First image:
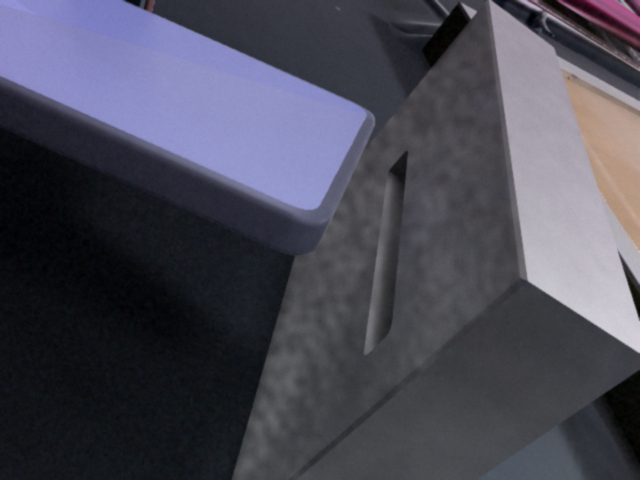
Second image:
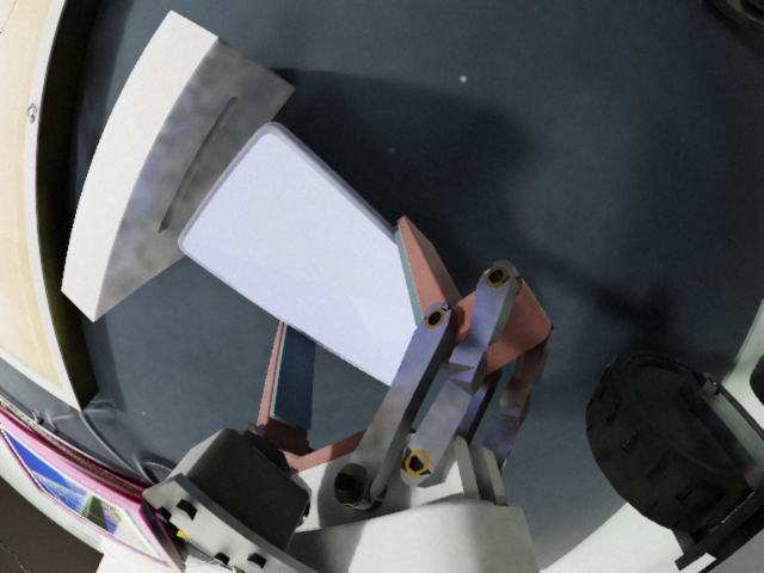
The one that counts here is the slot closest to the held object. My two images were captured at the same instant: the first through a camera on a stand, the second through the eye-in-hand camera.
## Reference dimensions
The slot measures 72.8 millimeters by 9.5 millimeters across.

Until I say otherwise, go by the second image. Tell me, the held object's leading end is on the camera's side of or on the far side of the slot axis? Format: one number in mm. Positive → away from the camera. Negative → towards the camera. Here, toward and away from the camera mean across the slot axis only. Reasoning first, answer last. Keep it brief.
The second image: leading end at (214, 184), slot at (193, 167)
The first image: leading end at (351, 175), slot at (389, 236)
Let g be the gap along the axis, d the offset away from the second image's camera, and s the offset downward in the second image
s ≈ 0.0 mm
In the second image it looks 11.5 mm out along the axis: 0.92 g + 0.4 d = 11.5
In the first image it looks -6.8 mm across the axis (down is positive): 0.59 d - 0.81 s = -6.8
Solving: g = 17.5 mm, d = -11.5 mm
Answer: -11.5
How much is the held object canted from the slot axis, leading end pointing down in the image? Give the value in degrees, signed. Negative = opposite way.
-1
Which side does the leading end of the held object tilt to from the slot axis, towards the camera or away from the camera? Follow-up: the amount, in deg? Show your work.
If it were straight, the held object would be seen about 71° from end-on
It's seen about 87° from end-on
Its rear end leans 87 - 71 = 16° away from the camera, so its leading end points towards the camera
Answer: 16 degrees towards
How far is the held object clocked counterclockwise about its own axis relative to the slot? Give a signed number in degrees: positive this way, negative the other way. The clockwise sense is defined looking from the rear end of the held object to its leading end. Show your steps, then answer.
Across its leading end, its midline runs from (178, 238) to (266, 120)
Matched to the slot, that would run from (174, 243) to (268, 119)
So it's rolled about 7° counterclockwise
Answer: 7
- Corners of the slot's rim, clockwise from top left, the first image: (408, 147), (391, 331), (363, 358), (387, 171)
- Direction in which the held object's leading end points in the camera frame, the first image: [0.91, 0.41, -0.01]
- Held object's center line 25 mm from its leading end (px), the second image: (260, 221)
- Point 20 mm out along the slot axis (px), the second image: (225, 192)
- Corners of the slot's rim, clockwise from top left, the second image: (232, 96), (241, 98), (167, 228), (156, 234)
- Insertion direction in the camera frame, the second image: [-0.77, -0.58, -0.26]
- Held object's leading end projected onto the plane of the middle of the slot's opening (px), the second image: (185, 161)
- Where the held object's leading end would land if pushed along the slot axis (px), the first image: (416, 217)
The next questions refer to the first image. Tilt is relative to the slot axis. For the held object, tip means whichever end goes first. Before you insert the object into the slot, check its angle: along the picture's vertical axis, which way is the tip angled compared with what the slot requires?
Up
